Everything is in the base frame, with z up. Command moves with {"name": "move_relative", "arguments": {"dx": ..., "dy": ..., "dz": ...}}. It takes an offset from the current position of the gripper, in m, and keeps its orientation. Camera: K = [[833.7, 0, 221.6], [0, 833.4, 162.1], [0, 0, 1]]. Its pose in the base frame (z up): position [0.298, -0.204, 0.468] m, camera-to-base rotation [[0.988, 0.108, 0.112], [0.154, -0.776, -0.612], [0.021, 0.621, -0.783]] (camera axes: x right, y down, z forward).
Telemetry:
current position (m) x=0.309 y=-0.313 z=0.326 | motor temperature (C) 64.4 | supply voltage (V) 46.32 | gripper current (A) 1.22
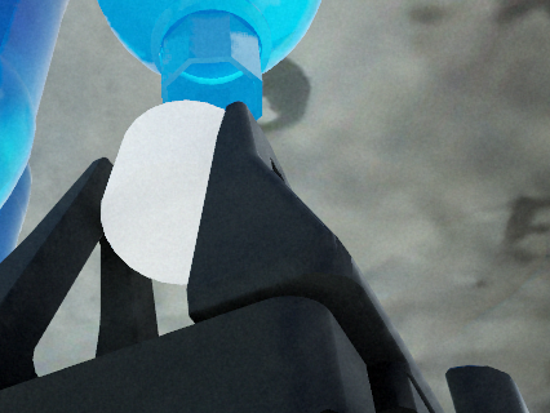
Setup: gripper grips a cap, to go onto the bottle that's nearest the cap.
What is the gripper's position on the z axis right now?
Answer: 0.326 m
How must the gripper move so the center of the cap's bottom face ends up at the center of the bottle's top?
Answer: {"name": "move_relative", "arguments": {"dx": 0.005, "dy": 0.003, "dz": -0.022}}
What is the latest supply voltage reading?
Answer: 46.32 V
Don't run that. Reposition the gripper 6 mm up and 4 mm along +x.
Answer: {"name": "move_relative", "arguments": {"dx": 0.004, "dy": 0.000, "dz": 0.006}}
